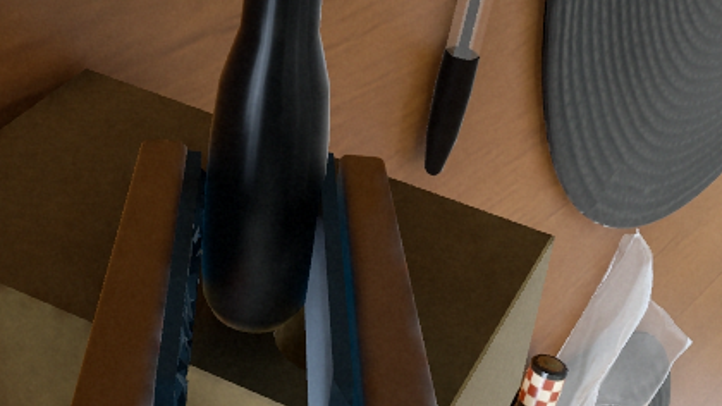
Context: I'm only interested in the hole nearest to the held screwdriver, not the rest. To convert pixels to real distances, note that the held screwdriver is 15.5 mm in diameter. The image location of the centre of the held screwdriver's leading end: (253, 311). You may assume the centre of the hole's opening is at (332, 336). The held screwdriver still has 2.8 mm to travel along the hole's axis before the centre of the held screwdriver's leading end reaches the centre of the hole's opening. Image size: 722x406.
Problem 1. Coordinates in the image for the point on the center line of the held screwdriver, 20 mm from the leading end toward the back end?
(264, 192)
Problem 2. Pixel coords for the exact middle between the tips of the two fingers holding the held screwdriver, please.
(258, 212)
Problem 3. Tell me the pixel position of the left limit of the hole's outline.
(274, 330)
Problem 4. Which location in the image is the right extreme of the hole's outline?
(390, 343)
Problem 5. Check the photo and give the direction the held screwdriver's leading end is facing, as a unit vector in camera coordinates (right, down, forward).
[-0.11, 0.86, 0.50]
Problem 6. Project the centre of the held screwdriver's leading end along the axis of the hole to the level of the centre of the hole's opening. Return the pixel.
(251, 326)
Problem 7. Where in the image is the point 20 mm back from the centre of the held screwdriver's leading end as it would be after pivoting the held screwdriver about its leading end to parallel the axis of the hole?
(264, 193)
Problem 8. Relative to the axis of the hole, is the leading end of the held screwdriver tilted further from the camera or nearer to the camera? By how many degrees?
1° nearer
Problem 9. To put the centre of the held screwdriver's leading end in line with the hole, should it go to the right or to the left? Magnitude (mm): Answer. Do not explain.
11.3 mm right
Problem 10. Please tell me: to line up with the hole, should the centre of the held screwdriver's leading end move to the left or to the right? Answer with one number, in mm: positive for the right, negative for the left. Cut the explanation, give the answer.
11.3
